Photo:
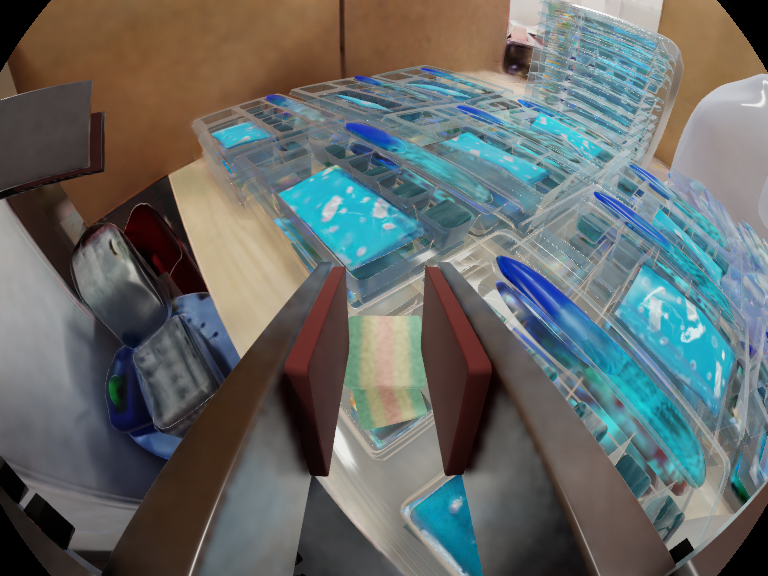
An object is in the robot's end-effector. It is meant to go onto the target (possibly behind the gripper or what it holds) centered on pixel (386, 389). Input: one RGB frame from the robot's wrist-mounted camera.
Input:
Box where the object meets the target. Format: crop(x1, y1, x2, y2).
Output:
crop(290, 290, 470, 470)
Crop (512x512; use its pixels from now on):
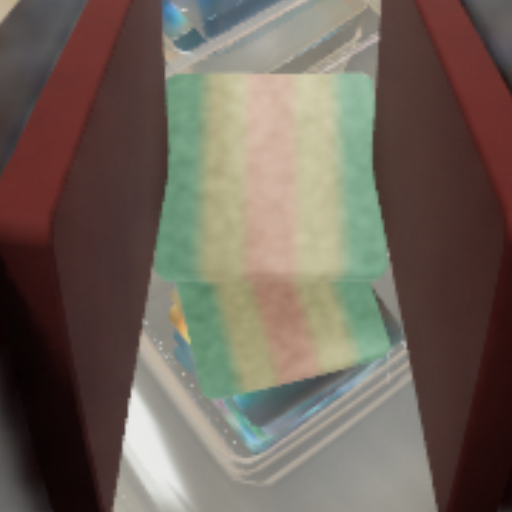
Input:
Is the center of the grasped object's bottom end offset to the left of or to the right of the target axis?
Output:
left
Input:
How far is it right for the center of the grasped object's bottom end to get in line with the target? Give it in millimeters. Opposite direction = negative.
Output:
0.7
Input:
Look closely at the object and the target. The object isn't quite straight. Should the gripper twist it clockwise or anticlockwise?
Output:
anticlockwise
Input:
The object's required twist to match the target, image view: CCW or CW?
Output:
CCW
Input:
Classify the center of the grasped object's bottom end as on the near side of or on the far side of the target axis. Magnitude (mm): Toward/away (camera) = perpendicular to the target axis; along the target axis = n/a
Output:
4.9 mm to the far side
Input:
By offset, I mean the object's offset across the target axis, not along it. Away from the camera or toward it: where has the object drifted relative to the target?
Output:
Away from it
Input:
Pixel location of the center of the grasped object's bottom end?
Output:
[270, 179]
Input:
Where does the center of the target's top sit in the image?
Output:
[274, 284]
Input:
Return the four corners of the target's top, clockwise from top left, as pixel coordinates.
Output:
[161, 217], [337, 178], [395, 351], [202, 399]
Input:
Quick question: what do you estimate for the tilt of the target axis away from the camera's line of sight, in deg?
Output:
20
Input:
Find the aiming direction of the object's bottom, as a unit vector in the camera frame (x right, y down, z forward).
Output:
[-0.01, 0.63, 0.77]
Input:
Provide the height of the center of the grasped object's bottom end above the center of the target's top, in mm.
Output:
16.0
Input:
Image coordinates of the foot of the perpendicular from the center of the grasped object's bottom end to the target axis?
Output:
[276, 226]
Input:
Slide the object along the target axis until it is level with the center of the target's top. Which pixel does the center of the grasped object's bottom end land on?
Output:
[269, 243]
